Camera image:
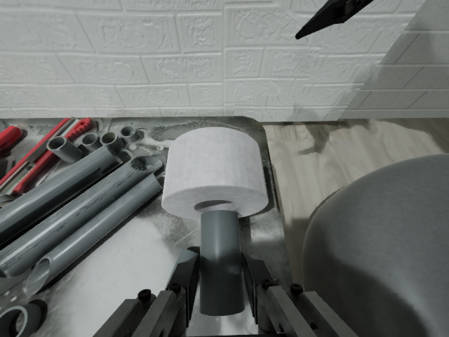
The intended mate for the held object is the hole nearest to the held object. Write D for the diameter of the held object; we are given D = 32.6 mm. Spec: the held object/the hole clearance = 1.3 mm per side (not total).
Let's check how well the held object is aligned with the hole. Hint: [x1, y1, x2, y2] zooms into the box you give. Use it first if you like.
[150, 177, 310, 337]
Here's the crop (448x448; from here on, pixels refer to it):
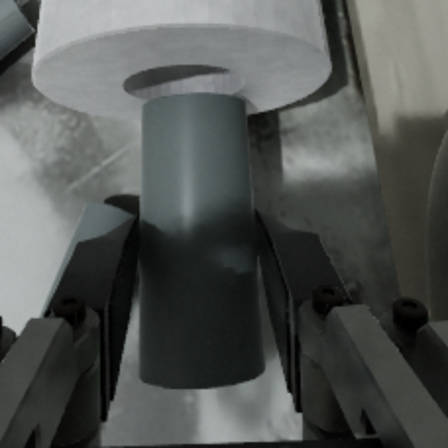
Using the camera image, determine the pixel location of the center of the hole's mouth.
[184, 85]
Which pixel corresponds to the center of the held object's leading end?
[194, 105]
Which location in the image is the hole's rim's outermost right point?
[245, 83]
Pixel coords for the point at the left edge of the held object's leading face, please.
[141, 107]
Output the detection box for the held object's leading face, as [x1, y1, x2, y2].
[141, 92, 245, 115]
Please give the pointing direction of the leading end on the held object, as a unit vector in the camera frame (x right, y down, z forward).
[-0.04, -0.90, 0.44]
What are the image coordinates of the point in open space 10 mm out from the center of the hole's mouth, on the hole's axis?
[184, 120]
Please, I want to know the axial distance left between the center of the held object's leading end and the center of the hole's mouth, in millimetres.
1 mm
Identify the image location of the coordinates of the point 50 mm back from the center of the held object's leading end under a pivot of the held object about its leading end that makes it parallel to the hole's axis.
[199, 290]
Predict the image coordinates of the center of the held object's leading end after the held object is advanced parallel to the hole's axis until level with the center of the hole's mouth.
[193, 101]
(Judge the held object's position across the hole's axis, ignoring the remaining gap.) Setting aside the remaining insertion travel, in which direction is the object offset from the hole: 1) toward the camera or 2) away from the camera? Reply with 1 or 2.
2
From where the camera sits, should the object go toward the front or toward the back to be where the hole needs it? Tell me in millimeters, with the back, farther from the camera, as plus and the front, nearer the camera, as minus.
-16 mm
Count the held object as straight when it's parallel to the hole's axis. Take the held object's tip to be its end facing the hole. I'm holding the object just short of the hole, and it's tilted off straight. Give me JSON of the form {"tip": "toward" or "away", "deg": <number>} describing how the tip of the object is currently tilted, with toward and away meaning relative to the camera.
{"tip": "toward", "deg": 3}
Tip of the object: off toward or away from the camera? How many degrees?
Toward, 3°
